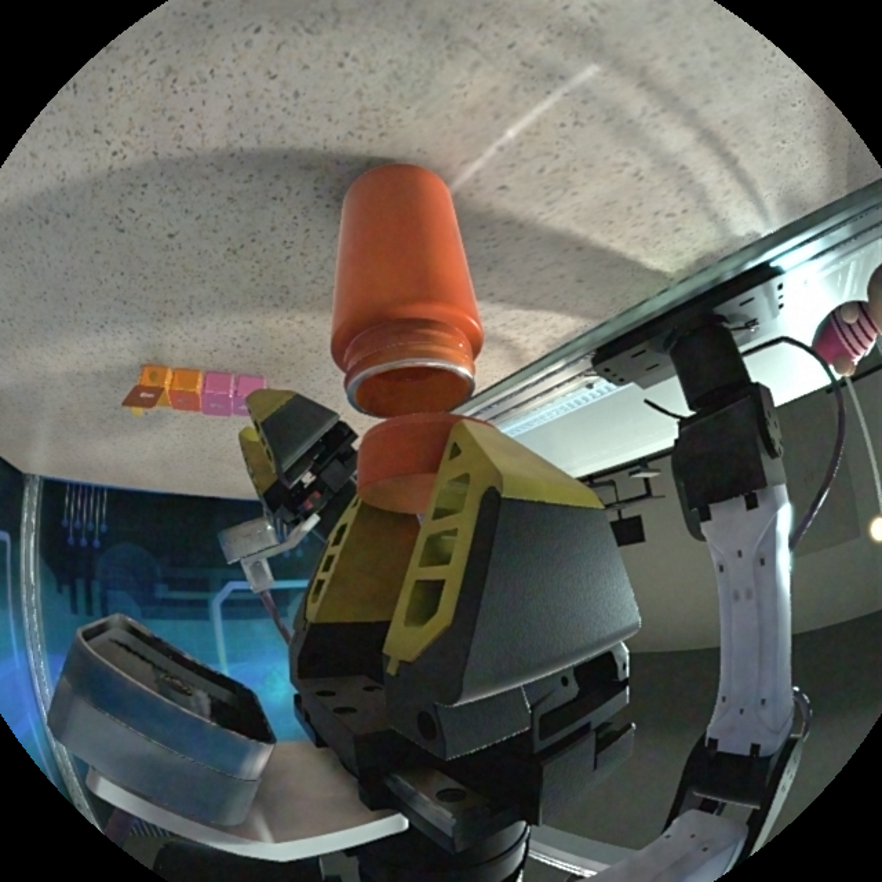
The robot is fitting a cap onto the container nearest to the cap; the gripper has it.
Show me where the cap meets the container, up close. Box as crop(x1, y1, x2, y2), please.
crop(280, 330, 540, 590)
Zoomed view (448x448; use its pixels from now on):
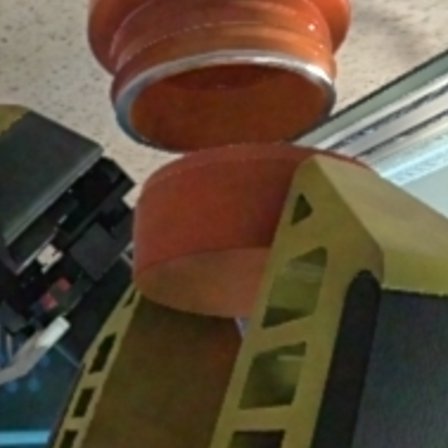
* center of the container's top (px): (226, 115)
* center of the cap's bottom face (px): (264, 202)
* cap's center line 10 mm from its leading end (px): (264, 249)
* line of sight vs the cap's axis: 66.6°
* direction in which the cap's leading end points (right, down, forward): [-0.01, -0.91, 0.41]
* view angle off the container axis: 64.2°
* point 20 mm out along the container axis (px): (236, 219)
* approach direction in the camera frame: [-0.11, -0.94, 0.31]
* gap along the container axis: 13 mm
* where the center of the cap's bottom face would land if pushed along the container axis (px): (258, 144)
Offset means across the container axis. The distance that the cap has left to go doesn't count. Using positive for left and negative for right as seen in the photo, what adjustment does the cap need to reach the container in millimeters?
+6 mm
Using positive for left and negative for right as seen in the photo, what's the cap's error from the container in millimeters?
-6 mm
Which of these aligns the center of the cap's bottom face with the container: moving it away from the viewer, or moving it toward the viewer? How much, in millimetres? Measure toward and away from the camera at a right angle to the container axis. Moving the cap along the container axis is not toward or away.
toward, 15 mm
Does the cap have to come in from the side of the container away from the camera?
Yes
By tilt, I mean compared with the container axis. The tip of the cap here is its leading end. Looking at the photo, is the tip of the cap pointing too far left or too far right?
It's pointing too far right.
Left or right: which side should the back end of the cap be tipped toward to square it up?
Right
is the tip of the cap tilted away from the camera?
yes
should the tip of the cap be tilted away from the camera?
no
